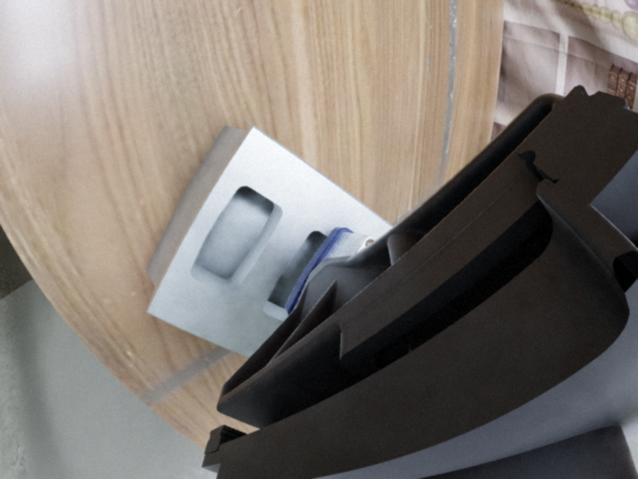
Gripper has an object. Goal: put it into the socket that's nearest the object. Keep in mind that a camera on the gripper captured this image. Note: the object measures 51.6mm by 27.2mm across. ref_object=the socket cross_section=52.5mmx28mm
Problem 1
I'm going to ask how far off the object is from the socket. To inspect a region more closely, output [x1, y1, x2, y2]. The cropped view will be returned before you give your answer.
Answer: [220, 160, 420, 360]
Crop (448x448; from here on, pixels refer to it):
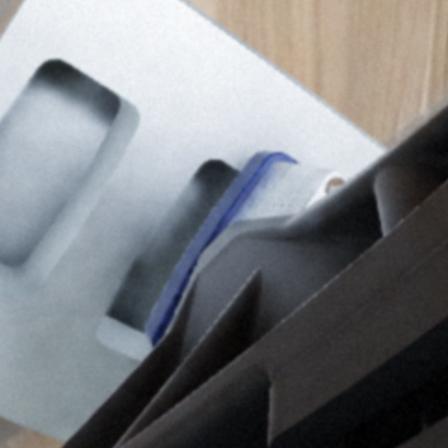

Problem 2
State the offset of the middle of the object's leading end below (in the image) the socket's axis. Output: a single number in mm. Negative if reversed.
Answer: -3.0

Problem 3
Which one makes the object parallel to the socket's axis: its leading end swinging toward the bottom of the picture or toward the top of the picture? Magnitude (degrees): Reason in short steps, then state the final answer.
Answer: Leading end at x=239, y=265
10 mm back along its center line: x=253, y=274
If it were straight, that would be at x=255, y=282
The difference has a component of 7.7 px toward the top of the picture
At about 4.15 px/mm, that's 7.7 / 4.15 = 1.9 mm
Its tail end leans asin(1.9 / 10) = 11° that way, so its leading end points toward the bottom of the picture
Answer: 11° up

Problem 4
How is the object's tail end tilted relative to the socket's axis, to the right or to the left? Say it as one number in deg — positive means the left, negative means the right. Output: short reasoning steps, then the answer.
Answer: Leading end at x=239, y=265
10 mm back along its center line: x=253, y=274
If it were straight, that would be at x=255, y=282
The difference has a component of 2.2 px to the left
At about 4.26 px/mm, that's 2.2 / 4.26 = 0.5 mm
Its tail end leans asin(0.5 / 10) = 3° that way, so its leading end points to the right
Answer: 3

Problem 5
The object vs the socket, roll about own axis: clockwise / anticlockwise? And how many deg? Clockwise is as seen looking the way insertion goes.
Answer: 2° clockwise

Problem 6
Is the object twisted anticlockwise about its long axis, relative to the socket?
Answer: No

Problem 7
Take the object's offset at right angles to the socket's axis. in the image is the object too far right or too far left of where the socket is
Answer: too far right
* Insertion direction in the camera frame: [-0.34, -0.26, 0.91]
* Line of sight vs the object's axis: 21°
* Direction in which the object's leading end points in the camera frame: [-0.28, -0.08, 0.96]
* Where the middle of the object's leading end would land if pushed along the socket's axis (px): x=228, y=254
